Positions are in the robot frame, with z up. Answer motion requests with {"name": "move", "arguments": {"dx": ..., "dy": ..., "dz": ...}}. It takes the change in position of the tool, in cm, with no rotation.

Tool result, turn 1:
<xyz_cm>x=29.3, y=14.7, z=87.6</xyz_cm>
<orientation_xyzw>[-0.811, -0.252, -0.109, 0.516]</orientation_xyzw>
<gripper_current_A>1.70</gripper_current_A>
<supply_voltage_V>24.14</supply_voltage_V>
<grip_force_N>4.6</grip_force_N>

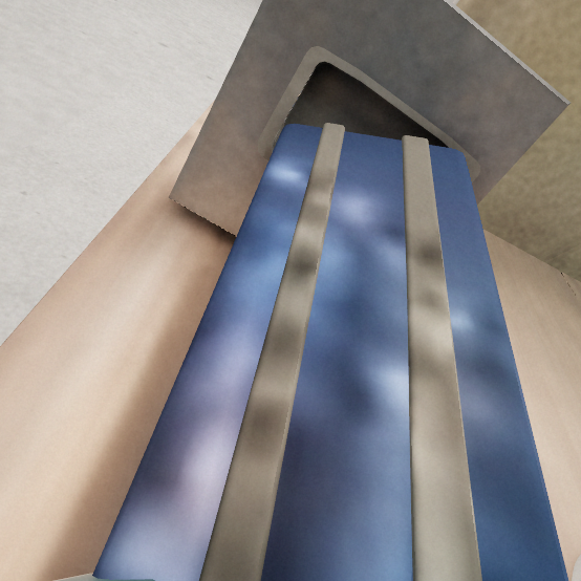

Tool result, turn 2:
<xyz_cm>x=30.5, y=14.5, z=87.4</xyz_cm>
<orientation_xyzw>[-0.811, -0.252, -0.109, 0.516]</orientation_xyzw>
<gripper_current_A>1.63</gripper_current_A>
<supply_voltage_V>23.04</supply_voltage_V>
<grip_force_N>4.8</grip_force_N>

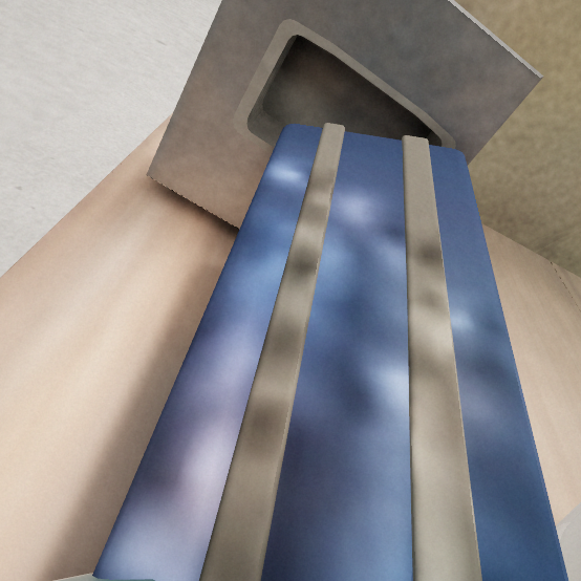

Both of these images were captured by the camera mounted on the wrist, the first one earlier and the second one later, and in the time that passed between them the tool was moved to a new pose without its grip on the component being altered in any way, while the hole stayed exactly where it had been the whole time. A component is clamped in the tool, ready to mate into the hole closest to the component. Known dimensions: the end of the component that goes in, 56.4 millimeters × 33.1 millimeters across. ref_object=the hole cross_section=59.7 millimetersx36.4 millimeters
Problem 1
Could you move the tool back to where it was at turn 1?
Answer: {"name": "move", "arguments": {"dx": -1.2, "dy": 0.2, "dz": 0.2}}
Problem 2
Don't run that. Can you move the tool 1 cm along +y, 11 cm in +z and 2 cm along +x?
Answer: {"name": "move", "arguments": {"dx": 2.0, "dy": 1.0, "dz": 11.0}}
